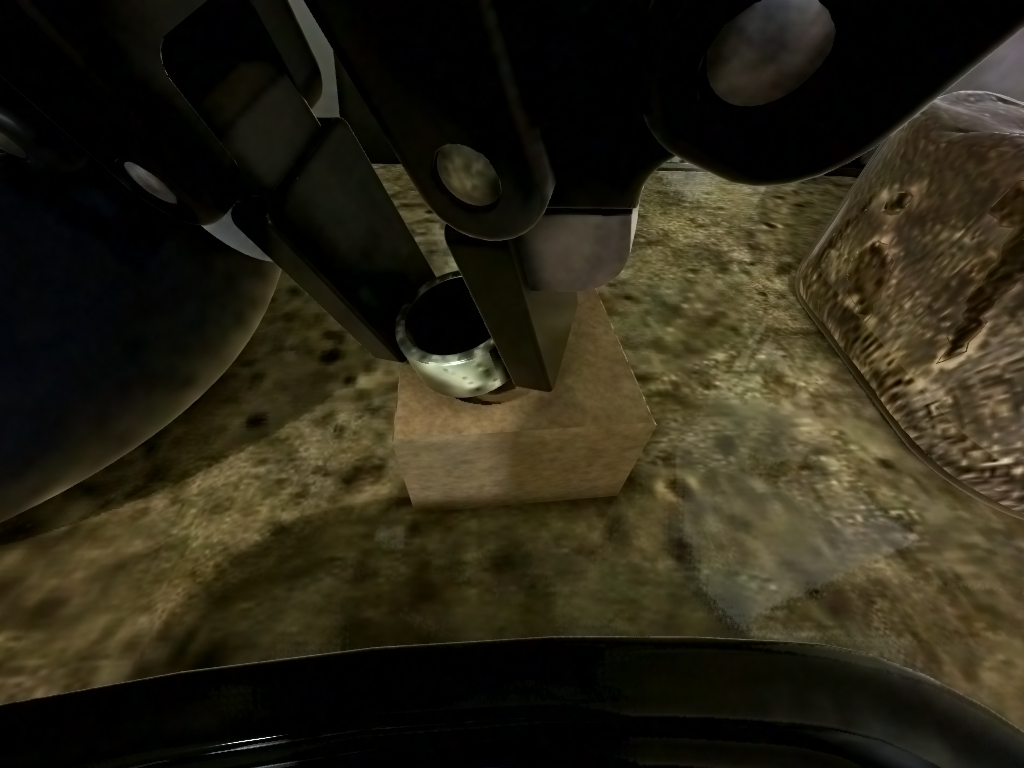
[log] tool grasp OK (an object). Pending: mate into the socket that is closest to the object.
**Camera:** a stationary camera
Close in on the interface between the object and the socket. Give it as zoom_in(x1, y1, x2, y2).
zoom_in(320, 280, 560, 520)
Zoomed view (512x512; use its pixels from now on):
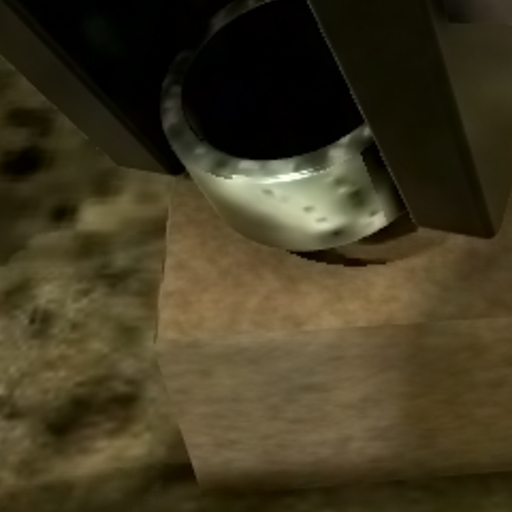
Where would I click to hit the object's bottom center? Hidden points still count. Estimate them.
(323, 147)
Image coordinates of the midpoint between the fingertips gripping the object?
(332, 119)
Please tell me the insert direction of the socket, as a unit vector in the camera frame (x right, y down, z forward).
[-0.05, 0.67, 0.74]
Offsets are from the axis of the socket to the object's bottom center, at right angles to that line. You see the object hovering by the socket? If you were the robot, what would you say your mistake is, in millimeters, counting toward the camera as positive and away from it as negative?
+1 mm
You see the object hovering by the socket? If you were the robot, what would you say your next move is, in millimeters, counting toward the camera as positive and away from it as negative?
-1 mm
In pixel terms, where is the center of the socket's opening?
(356, 171)
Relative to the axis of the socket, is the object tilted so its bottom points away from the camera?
yes
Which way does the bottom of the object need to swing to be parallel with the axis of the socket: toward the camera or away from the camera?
toward
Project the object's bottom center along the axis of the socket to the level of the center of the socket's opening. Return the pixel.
(325, 180)
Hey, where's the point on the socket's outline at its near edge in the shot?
(359, 266)
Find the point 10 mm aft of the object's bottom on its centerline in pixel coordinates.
(292, 75)
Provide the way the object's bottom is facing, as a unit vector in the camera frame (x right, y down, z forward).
[0.19, 0.55, 0.82]
